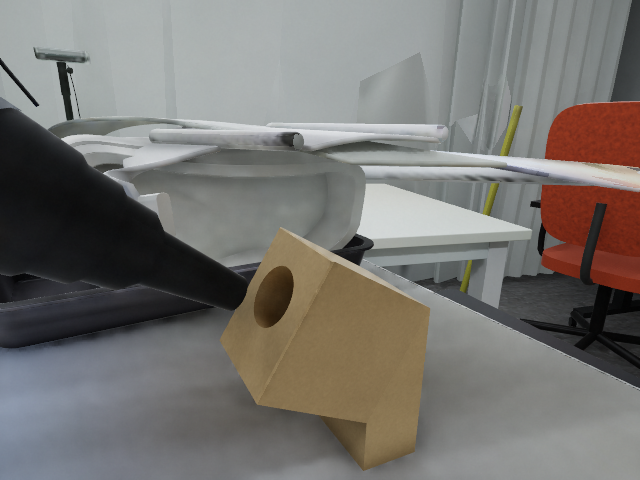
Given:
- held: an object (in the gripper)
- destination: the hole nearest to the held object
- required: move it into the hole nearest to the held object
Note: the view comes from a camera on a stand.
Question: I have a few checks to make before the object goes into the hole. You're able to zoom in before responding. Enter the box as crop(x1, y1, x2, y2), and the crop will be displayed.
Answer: crop(0, 90, 390, 480)
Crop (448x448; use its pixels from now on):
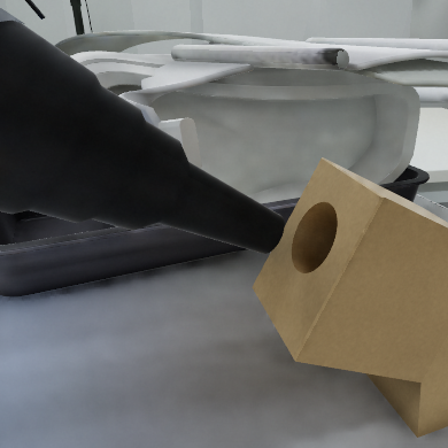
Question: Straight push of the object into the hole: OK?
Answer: Not yet. Swing the object's rear end 3 deg toward the bottom of the picture and 4 deg away from the viewer, pivoting on its leading end. Shift the object 2.8 mm toward the top of the picture and 4.1 mm toward the viewer. Then guide it straight in.
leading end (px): (270, 233)
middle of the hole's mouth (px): (313, 236)
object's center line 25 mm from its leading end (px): (175, 192)
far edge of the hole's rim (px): (295, 230)
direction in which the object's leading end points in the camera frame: [0.66, 0.42, 0.62]
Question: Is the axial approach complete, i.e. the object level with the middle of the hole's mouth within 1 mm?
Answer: no
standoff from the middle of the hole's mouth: 9.1 mm
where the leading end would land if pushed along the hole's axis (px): (301, 244)
